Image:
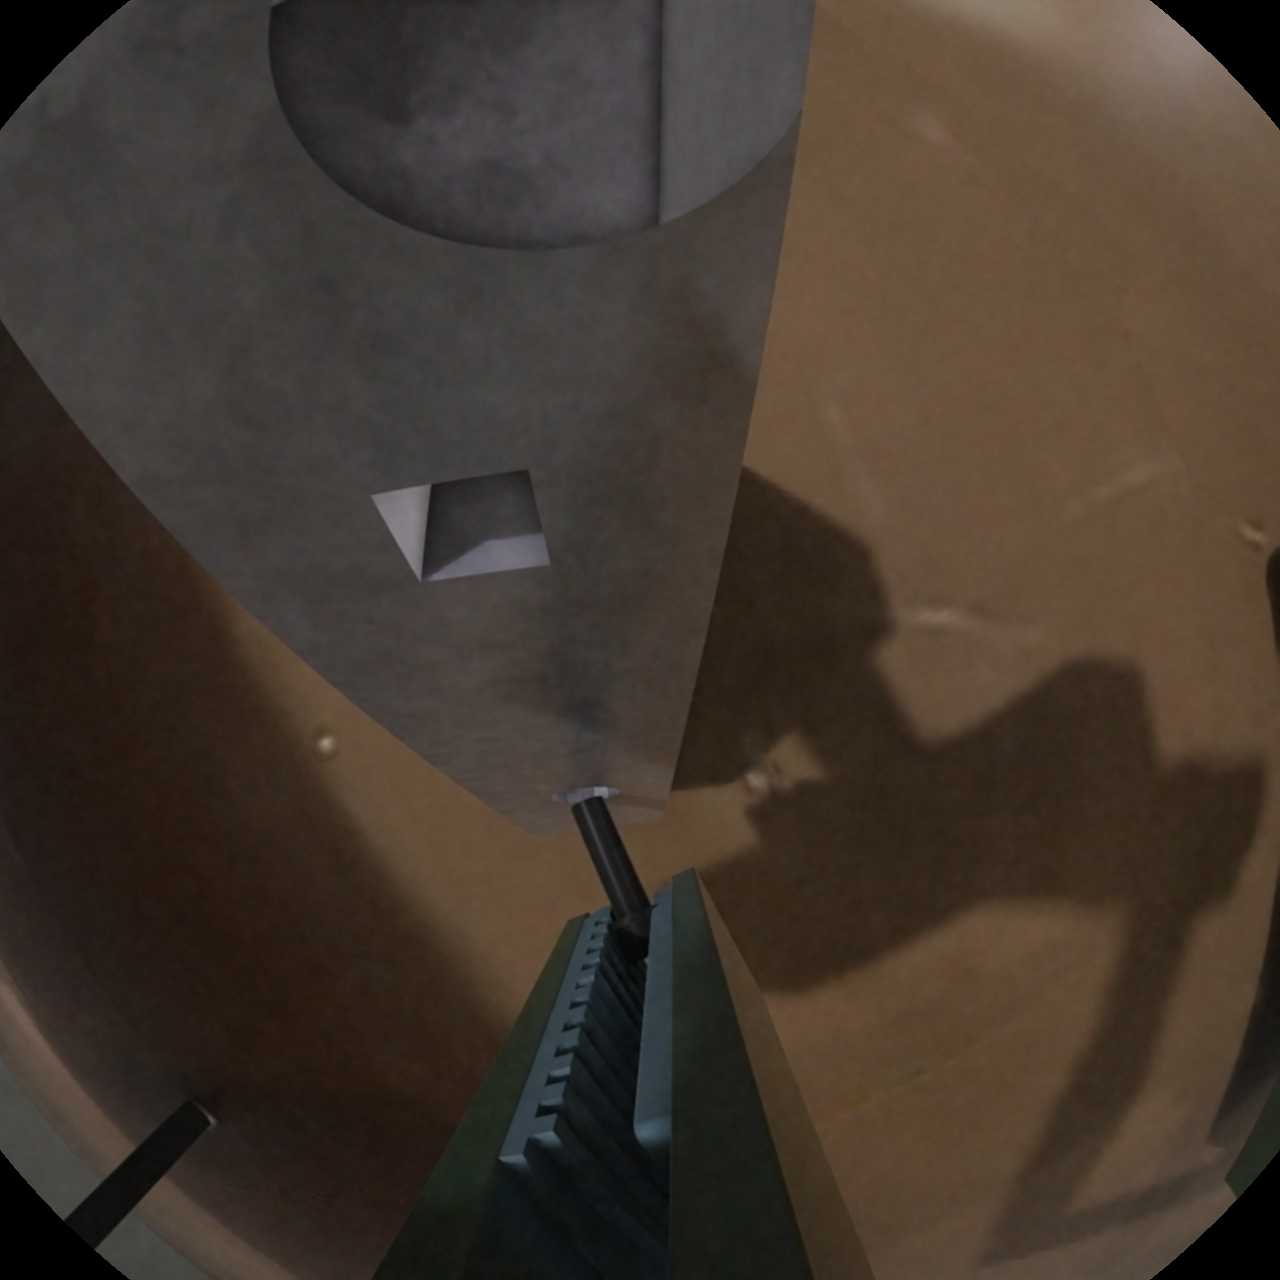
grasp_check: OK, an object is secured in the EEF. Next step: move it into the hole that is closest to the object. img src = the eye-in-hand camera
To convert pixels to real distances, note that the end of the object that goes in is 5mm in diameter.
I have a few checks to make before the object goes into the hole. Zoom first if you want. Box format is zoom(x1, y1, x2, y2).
zoom(480, 760, 740, 1020)
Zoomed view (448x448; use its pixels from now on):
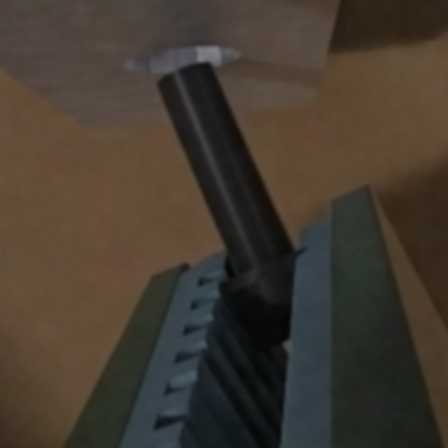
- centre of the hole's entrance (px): (181, 60)
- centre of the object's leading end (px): (184, 74)
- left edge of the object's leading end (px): (155, 85)
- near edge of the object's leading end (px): (182, 66)
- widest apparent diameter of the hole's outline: 118 px
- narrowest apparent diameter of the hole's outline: 23 px
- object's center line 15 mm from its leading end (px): (257, 242)
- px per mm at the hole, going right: 11.9
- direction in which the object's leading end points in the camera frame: [-0.40, -0.79, 0.46]
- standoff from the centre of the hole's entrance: 1.6 mm
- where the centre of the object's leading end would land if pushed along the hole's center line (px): (182, 55)
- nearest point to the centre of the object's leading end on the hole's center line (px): (183, 79)

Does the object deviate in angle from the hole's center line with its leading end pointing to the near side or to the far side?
far side

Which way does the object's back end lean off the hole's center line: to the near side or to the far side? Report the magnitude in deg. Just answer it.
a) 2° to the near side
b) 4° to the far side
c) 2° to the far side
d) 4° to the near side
d

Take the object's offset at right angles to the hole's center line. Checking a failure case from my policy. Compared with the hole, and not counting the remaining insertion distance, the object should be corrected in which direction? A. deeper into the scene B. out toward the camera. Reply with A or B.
A

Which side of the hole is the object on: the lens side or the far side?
the lens side

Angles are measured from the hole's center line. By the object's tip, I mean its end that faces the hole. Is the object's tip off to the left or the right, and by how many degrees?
The left, 16°

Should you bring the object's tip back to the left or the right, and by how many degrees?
The right, 16°
